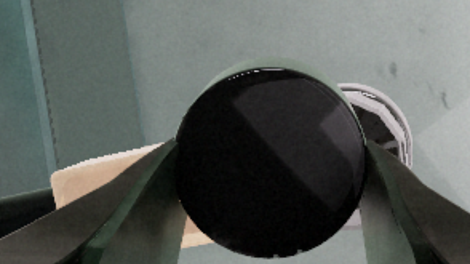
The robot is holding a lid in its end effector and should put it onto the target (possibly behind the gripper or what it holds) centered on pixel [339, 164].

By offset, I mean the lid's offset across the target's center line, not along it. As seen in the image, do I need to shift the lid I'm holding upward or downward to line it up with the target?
downward

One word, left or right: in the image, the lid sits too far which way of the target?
left

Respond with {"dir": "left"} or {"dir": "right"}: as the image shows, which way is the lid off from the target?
{"dir": "left"}

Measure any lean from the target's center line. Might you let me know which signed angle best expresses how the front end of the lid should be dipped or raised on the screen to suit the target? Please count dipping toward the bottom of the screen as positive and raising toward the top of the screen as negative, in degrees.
+5°

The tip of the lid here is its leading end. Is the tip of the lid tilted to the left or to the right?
The tip is tilted to the left.

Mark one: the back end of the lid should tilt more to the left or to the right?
left

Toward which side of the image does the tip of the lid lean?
Left
